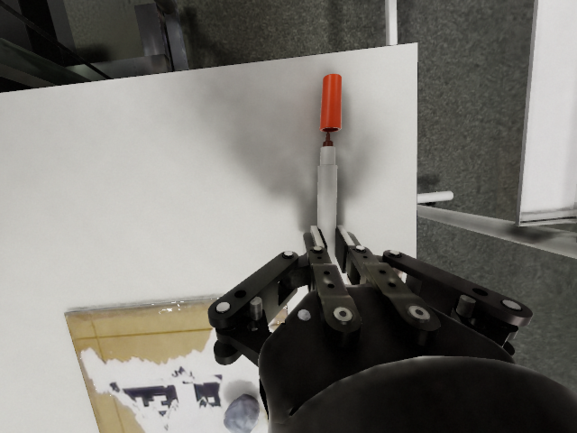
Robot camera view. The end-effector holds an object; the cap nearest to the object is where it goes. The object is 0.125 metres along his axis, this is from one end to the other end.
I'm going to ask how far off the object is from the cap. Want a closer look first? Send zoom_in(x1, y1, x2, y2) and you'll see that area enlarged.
zoom_in(270, 80, 370, 180)
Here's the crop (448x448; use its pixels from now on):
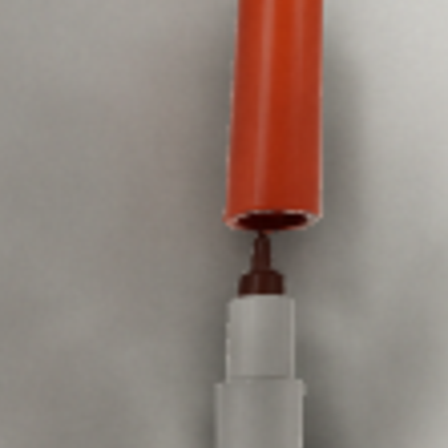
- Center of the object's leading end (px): [262, 228]
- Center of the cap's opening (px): [271, 221]
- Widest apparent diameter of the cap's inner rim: 71 px
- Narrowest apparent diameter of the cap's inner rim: 17 px
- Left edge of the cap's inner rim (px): [236, 223]
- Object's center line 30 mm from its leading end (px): [259, 405]
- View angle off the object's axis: 75°
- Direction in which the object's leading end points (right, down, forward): [-0.01, -0.99, -0.12]
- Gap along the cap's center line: 1 mm
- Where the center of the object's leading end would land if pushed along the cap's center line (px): [262, 221]
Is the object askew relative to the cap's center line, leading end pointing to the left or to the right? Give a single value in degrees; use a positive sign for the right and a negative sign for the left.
-1
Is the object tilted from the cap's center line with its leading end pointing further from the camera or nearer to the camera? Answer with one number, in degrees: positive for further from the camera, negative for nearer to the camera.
+3
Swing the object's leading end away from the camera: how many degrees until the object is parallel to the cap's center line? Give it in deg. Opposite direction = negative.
-3
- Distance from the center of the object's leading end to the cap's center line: 2 mm
